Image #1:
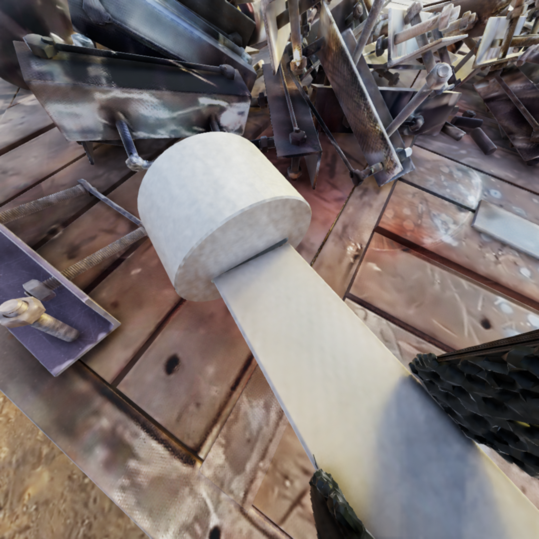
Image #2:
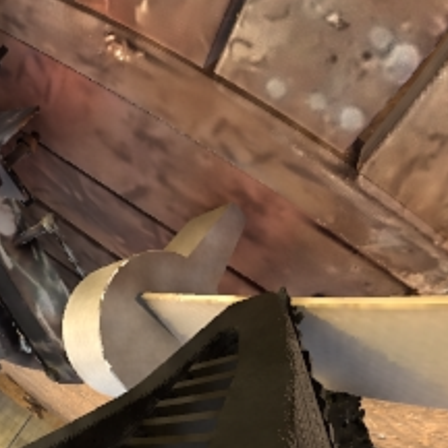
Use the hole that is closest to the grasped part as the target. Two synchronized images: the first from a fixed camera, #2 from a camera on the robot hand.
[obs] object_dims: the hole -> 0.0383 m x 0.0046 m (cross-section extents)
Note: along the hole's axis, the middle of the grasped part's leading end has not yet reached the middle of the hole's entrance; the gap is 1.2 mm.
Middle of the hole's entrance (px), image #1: [252, 259]
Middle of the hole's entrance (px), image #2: [170, 326]
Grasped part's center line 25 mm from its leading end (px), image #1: [288, 307]
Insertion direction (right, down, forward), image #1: [-0.55, -0.78, 0.30]
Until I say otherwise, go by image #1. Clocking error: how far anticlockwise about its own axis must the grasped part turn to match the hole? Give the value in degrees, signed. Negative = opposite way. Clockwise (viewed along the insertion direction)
+5
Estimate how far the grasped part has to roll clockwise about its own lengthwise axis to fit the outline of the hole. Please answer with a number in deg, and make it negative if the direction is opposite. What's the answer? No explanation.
-5
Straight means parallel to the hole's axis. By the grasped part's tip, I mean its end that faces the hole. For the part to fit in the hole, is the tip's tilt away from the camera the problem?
Yes
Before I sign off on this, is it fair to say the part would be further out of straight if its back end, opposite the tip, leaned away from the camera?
No
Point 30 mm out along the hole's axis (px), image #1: [293, 319]
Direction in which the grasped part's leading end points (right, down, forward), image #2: [-0.57, 0.12, 0.81]
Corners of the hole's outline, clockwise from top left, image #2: [140, 290], [202, 350], [197, 359], [134, 299]
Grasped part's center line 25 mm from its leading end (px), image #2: [207, 334]
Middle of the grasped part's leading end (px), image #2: [171, 327]
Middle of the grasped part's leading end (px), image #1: [253, 260]
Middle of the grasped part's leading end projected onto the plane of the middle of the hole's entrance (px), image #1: [252, 258]
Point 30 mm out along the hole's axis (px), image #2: [221, 319]
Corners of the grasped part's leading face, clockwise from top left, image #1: [212, 277], [288, 241], [288, 246], [214, 281]
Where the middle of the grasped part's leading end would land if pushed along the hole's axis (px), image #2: [169, 327]
